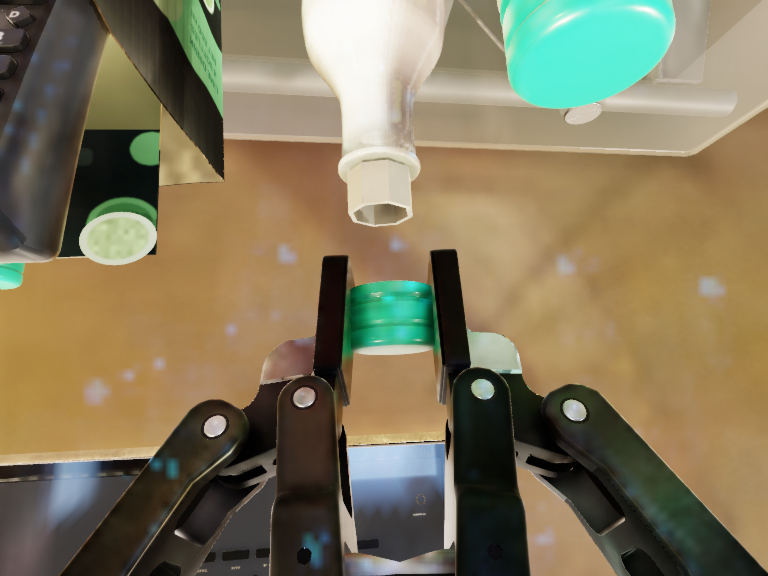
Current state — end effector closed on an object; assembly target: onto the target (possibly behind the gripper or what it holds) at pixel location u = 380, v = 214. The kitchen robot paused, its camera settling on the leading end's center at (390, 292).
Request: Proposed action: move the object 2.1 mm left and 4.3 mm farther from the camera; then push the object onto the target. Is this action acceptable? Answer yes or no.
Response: Yes. It's already straight, so go ahead.
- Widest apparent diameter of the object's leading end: 89 px
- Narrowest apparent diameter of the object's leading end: 22 px
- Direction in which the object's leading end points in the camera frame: [-0.04, -0.97, 0.26]
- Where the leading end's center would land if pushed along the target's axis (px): (387, 208)
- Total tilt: 2°
